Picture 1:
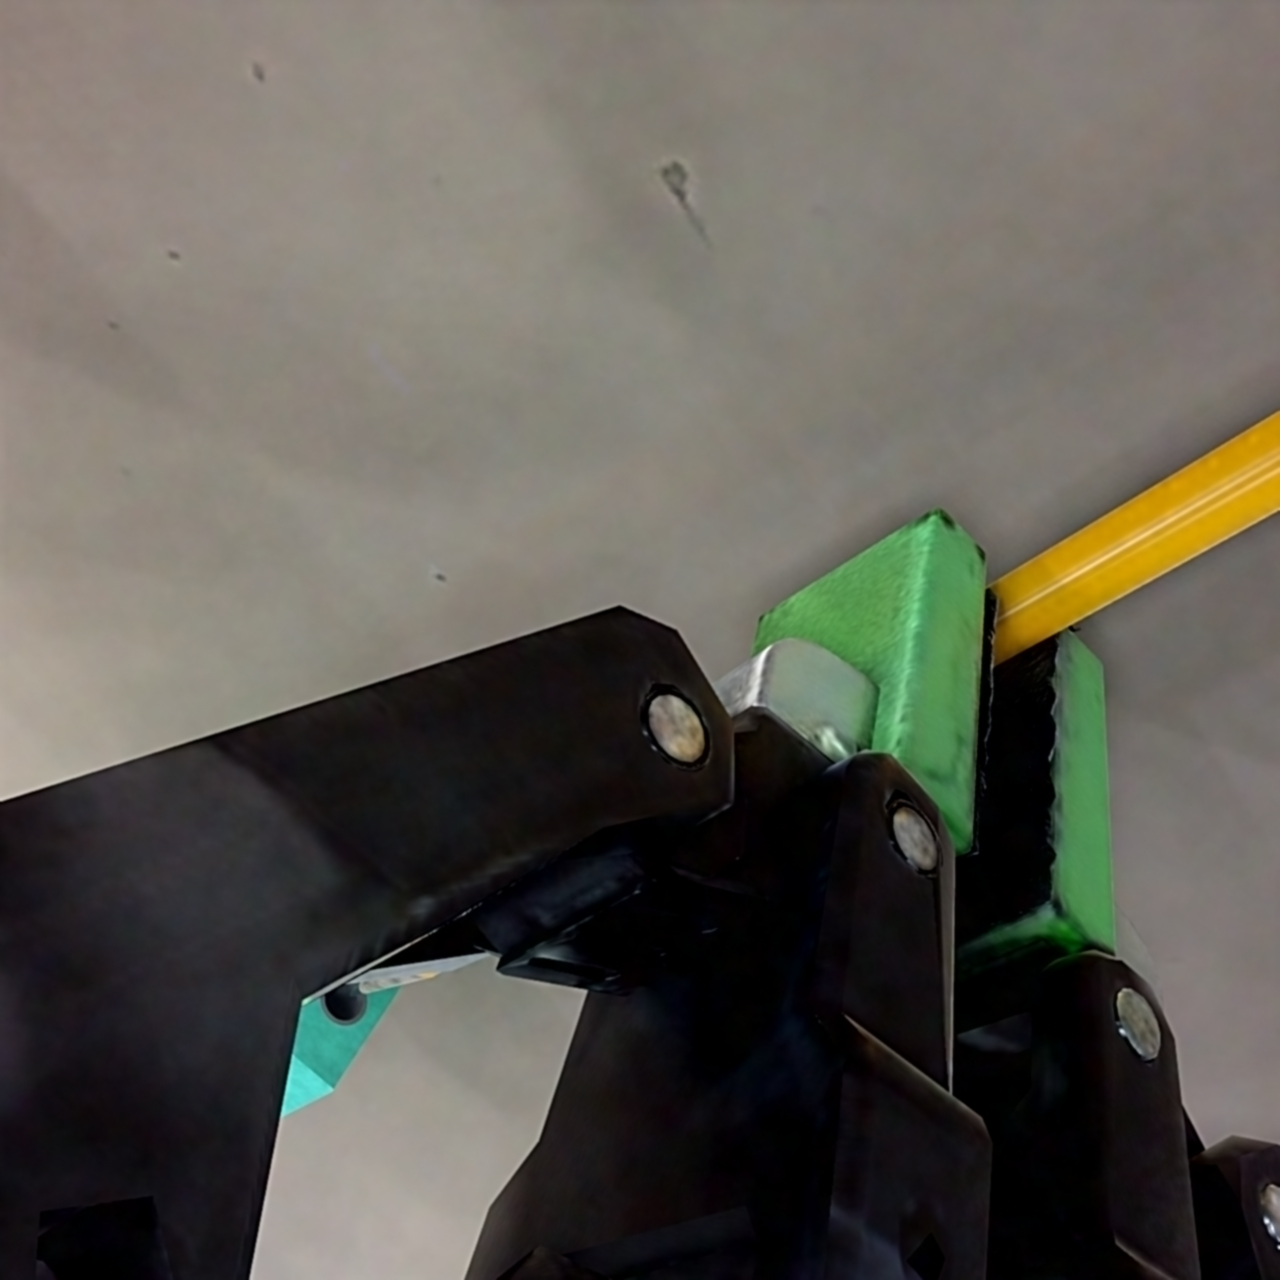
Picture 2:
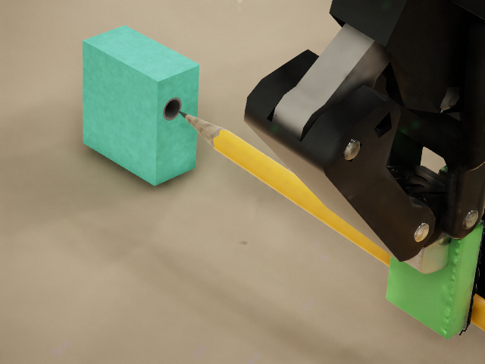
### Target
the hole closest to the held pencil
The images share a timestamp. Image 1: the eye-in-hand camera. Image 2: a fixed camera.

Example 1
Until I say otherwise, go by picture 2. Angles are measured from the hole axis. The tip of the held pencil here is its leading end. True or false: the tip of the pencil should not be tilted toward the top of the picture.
True

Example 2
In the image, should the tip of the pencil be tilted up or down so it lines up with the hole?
down
